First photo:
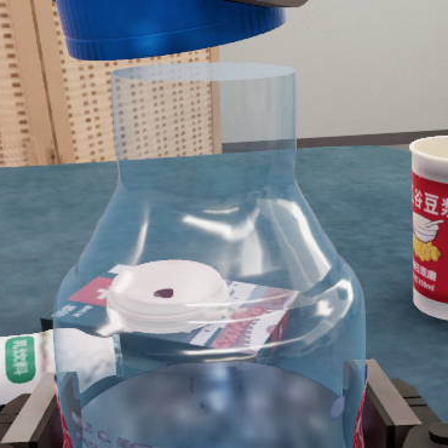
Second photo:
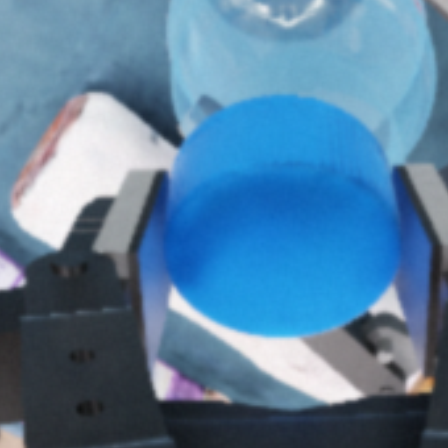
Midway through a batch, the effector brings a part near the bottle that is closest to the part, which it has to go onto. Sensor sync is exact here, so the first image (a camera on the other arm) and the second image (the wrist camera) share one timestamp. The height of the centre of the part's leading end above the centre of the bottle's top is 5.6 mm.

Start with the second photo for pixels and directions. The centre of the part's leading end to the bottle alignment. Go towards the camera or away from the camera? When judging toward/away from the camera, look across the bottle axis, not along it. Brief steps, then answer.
The second photo: leading end at (280, 187), bottle at (317, 172)
The first photo: leading end at (177, 35), bottle at (203, 69)
Let g be the gap along the axis, d the offset away from the second photo's camera, and s the offset to the right in the second photo
s ≈ -7.2 mm
In the second photo it looks 1.7 mm out along the axis: 0.47 g + 0.88 d + 0.04 s = 1.7
In the first photo it looks 6.2 mm out along the axis: 0.99 g - 0.07 d - 0.07 s = 6.2
Solving: g = 5.7 mm, d = -0.8 mm
So: away

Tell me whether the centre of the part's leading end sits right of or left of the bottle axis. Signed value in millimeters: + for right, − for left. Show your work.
Leading end at (280, 187), bottle at (317, 172)
Gap along the axis ≈ 5.6 mm
Pushed straight on, it lands at (279, 173)
Its miss has a component of 37.8 px left
Scale that way ≈ 5.27 px/mm
Offset = 37.8 / 5.27 = 7.2 mm
So: -7.2

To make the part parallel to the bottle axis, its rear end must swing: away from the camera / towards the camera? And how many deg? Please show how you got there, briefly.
If it were straight, the part would be seen about 29° from end-on
It's seen about 38° from end-on
Its rear end leans 38 - 29 = 9° away from the camera, so its leading end points towards the camera
So: 9° towards

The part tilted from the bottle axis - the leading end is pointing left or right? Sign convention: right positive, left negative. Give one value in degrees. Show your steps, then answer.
Leading end at (280, 187)
20 mm back along its center line: (283, 260)
If it were straight, that would be at (285, 246)
The difference has a component of 4.0 px left
At about 6.08 px/mm, that's 4.0 / 6.08 = 0.7 mm
Its rear end leans asin(0.7 / 20) = 2° that way, so its leading end points right
So: 2
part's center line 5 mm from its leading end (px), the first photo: (173, 7)
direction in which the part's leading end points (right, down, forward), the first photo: [0.14, 0.87, 0.46]
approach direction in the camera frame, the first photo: [0.02, 0.92, 0.39]
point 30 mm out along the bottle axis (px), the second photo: (331, 260)
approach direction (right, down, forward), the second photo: [-0.05, -0.33, 0.94]
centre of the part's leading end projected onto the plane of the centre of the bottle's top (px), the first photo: (179, 67)
